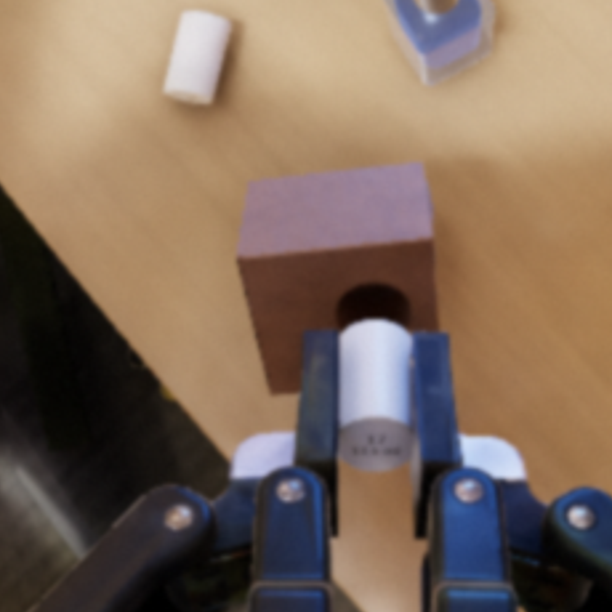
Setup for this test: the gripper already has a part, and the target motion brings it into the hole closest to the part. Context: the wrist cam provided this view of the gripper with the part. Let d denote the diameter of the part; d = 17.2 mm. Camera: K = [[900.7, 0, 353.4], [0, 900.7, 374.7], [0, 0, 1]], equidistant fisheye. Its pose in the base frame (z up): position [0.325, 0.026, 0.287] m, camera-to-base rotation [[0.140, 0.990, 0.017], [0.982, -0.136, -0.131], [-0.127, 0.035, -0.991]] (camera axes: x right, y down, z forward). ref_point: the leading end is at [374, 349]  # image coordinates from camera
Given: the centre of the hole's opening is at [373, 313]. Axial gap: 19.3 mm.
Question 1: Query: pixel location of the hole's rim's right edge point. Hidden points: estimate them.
[412, 311]
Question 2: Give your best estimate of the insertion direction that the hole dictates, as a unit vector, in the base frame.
[-0.67, -0.01, -0.74]
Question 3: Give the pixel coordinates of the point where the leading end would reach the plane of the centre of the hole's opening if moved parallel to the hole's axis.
[372, 293]
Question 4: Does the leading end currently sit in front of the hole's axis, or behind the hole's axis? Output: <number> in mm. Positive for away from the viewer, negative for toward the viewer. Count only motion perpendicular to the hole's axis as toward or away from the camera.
-6.0
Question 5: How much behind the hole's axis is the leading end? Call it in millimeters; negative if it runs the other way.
-6.0
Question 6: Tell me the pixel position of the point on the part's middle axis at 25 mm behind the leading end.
[376, 436]
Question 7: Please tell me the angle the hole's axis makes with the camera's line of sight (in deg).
39.9°
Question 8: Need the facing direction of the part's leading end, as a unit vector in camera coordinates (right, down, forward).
[0.01, -0.70, 0.71]
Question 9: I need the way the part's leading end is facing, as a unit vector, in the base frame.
[-0.68, 0.01, -0.73]
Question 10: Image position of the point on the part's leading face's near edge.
[373, 319]
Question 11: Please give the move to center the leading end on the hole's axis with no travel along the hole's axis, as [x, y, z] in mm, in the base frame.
[4.4, -0.9, -4.0]
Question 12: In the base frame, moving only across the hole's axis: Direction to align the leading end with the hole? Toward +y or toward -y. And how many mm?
-y, 0.9 mm
